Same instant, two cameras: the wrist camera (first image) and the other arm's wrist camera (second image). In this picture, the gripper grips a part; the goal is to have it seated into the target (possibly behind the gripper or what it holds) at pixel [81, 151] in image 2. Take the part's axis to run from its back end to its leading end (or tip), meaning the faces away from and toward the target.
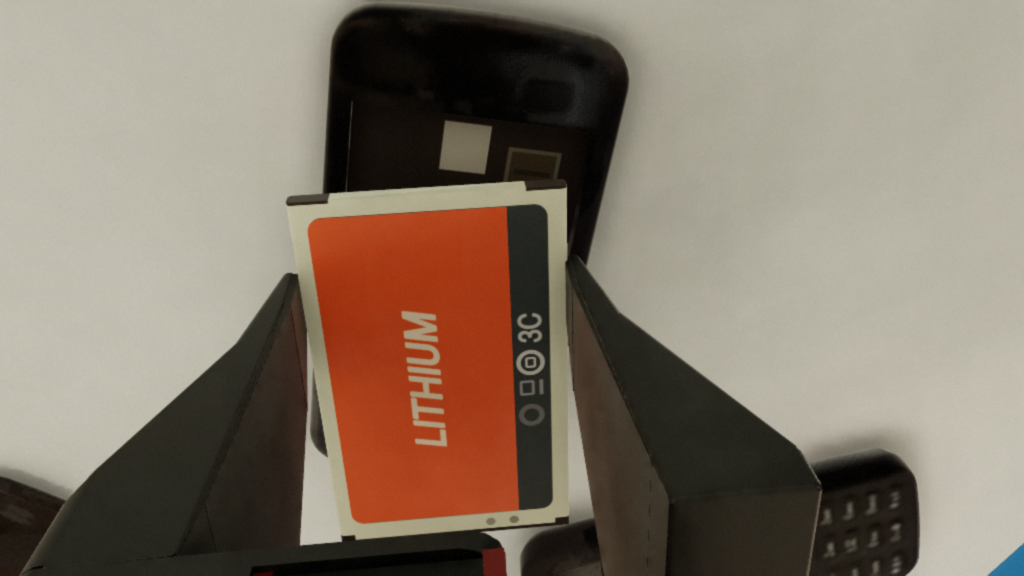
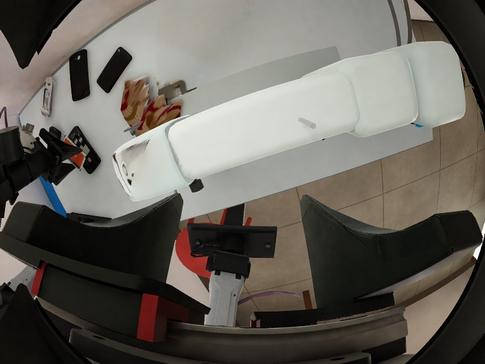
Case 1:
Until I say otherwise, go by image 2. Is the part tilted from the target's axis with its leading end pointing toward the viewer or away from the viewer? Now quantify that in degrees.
away, 2°
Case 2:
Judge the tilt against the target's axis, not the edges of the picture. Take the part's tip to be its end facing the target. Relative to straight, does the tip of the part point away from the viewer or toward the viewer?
away
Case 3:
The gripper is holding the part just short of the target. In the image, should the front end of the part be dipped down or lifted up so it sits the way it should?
down
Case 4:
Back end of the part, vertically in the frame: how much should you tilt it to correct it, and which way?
4°, up
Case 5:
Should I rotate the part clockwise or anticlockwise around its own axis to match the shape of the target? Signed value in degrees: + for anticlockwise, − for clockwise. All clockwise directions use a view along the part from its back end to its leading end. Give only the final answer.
-11
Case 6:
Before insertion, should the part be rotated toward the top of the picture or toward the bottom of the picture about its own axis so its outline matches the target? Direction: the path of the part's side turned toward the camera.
down
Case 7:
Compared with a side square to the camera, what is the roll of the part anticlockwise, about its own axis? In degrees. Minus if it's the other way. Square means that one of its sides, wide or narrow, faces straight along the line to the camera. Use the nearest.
+32
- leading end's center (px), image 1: (443, 372)
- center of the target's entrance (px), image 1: (453, 280)
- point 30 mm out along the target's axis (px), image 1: (455, 348)
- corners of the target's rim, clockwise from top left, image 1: (350, 99), (598, 131), (533, 422), (329, 407)
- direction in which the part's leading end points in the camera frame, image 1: [-0.09, -0.45, 0.89]
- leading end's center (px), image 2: (72, 153)
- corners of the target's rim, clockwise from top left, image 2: (77, 132), (94, 157), (85, 169), (69, 145)
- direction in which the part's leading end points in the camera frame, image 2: [0.00, -0.44, 0.90]
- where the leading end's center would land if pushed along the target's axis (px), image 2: (81, 149)
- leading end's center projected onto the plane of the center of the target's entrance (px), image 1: (442, 292)
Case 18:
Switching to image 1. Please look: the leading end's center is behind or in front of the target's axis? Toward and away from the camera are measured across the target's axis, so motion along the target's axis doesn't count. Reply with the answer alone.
behind
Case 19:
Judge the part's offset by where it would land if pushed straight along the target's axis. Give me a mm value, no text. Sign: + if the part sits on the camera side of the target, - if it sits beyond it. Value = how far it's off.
-3.2
